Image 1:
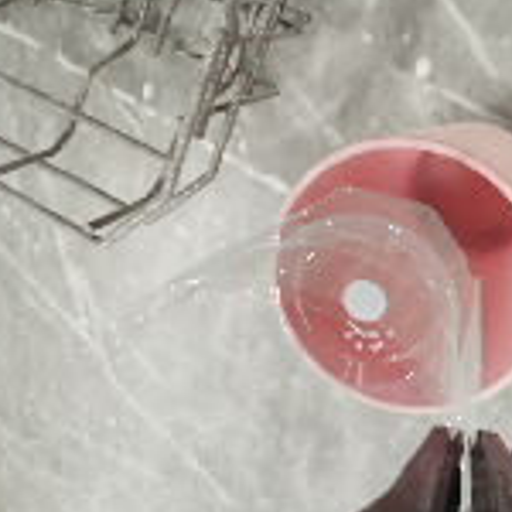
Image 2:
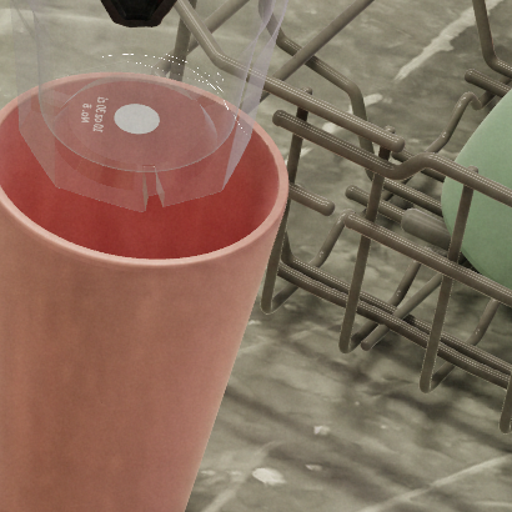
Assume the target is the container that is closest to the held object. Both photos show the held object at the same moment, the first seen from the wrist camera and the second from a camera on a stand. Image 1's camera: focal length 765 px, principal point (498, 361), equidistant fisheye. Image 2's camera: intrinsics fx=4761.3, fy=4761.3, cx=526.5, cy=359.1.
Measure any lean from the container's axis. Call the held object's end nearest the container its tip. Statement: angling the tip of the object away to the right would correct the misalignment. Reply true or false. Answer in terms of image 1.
true

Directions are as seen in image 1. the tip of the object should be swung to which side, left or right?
right

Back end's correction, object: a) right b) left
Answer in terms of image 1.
b

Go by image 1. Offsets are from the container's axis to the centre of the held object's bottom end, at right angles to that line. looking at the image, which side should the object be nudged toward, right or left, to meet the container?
right

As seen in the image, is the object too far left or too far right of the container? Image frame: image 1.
Too far left

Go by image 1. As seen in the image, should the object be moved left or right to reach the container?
Right

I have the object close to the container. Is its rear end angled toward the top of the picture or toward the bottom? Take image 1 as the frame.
Bottom

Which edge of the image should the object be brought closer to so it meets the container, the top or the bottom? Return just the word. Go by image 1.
top

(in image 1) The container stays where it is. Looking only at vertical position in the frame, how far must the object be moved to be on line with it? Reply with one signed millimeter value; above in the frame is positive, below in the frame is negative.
+1.7 mm

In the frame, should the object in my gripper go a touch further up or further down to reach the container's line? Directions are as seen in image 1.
up
